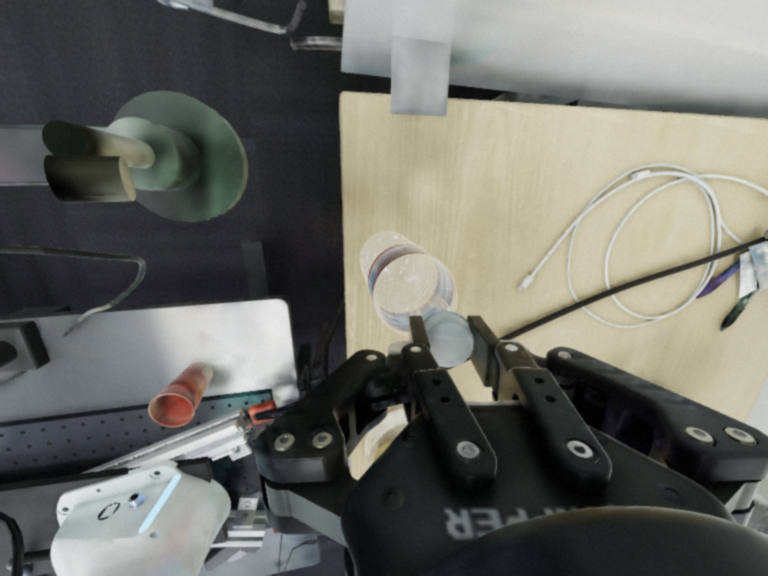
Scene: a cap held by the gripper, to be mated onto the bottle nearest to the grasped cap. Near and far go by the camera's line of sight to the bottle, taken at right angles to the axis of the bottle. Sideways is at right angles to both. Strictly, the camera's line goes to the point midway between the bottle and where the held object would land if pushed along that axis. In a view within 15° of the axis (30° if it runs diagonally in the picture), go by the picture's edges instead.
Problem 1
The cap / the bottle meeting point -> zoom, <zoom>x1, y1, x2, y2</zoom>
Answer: <zoom>390, 290, 490, 390</zoom>
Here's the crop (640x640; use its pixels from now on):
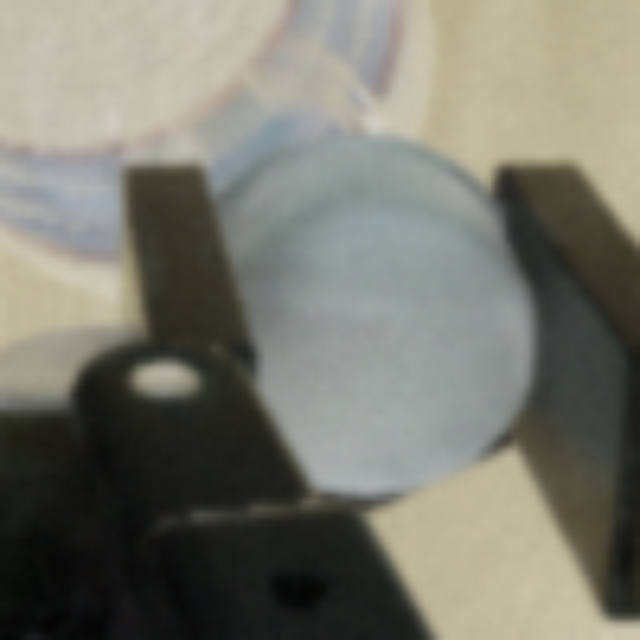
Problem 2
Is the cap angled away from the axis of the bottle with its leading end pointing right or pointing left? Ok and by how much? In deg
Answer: right, 8°
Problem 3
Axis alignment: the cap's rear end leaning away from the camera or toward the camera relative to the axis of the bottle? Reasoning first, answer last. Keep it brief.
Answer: If it were straight, the cap would be seen about 34° from end-on
It's seen about 28° from end-on
Its rear end leans 34 - 28 = 6° toward the camera, so its leading end points away from the camera
Answer: toward
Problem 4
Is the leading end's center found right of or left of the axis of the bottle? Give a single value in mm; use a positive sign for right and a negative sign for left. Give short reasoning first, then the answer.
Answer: Leading end at (348, 287), bottle at (289, 203)
Gap along the axis ≈ 17.3 mm
Pushed straight on, it lands at (285, 204)
Its miss has a component of 4.1 px left
Scale that way ≈ 10.57 px/mm
Offset = 4.1 / 10.57 = 0.4 mm
Answer: -0.4
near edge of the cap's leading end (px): (254, 160)
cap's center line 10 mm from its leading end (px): (369, 343)
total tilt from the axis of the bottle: 10°
